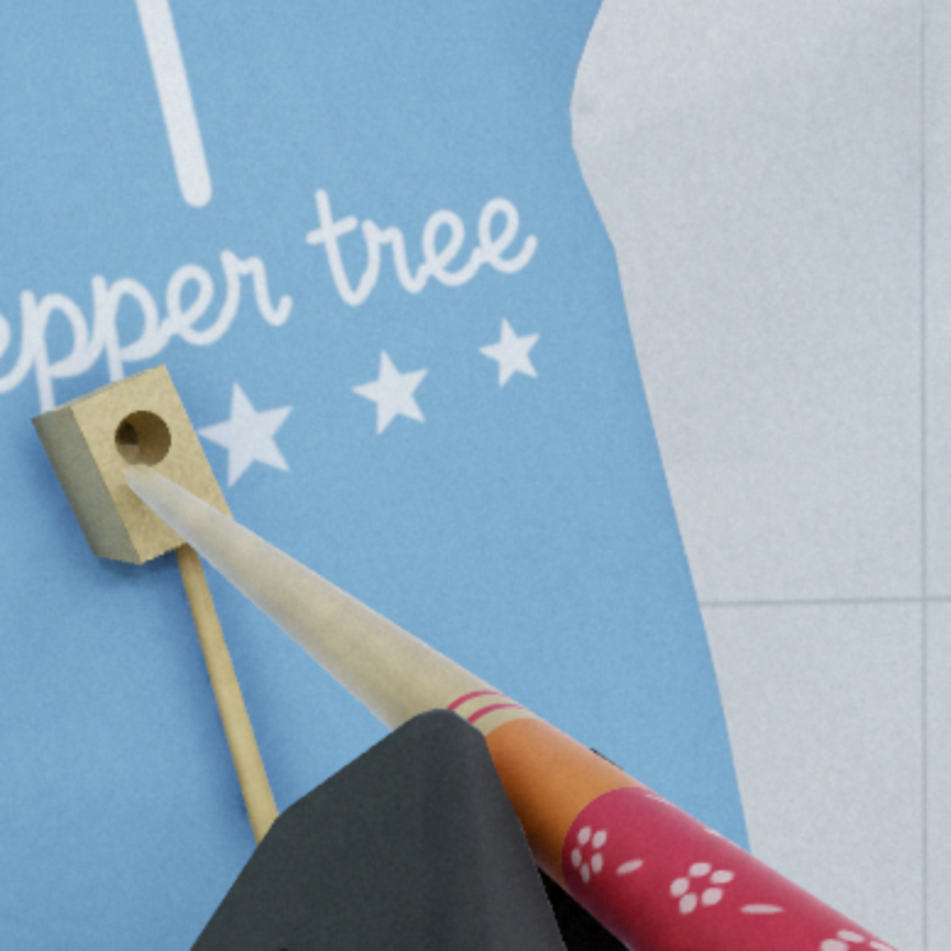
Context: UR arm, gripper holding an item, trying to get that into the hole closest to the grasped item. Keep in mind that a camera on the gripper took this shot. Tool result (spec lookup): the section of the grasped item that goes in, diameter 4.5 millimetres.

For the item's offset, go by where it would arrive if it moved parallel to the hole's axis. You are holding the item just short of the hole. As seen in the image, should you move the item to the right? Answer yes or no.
Yes

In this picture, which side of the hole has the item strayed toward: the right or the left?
It has strayed toward the left.

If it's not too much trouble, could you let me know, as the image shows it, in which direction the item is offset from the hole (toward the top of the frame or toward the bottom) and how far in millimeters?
Toward the bottom of the frame, 6 mm

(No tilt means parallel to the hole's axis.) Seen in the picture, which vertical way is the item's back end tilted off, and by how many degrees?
Down, 6.5°

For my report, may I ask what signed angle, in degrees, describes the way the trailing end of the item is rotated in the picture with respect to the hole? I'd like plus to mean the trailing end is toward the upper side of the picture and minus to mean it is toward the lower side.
-6.5°

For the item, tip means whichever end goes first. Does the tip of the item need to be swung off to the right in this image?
No.
